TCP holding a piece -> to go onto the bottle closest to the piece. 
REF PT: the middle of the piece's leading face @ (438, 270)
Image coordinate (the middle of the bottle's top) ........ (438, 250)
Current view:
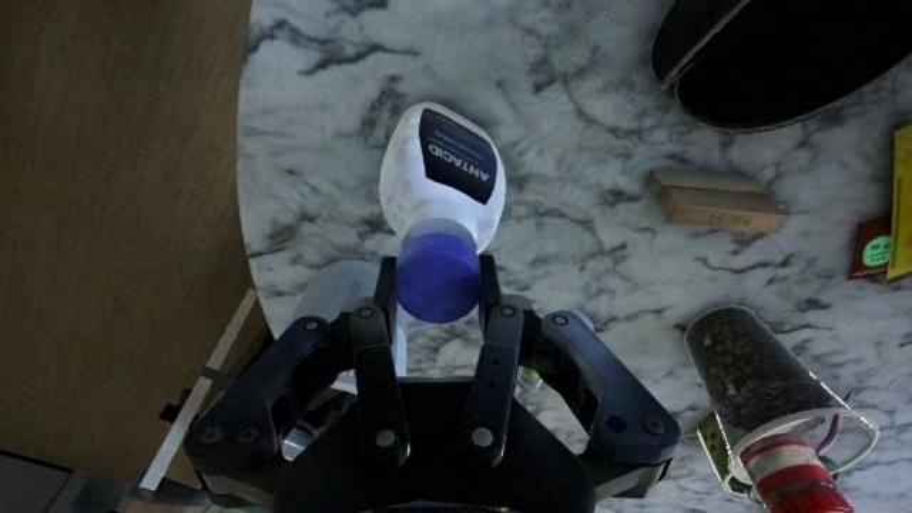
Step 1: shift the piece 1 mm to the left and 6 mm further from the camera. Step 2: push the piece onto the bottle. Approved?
No. That move goes the wrong way. Tilt the piece's back end 5° further from the camera, pivoting on its leading end. Move the piece 1 mm to the left and 6 mm nearer to the camera. Then slide it straight on.

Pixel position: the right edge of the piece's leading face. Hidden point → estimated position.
(482, 272)

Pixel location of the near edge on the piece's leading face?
(441, 232)

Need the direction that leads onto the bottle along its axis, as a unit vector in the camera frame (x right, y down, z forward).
[0.01, -0.59, 0.80]

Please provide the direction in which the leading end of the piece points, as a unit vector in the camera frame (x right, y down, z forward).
[-0.02, -0.52, 0.85]

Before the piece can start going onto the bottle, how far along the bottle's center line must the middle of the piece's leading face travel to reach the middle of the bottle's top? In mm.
7 mm

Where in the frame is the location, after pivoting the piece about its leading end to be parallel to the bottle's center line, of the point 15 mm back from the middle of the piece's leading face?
(437, 292)

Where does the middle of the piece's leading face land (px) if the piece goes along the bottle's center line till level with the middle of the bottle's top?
(439, 261)

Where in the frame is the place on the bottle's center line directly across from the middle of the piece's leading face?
(438, 259)
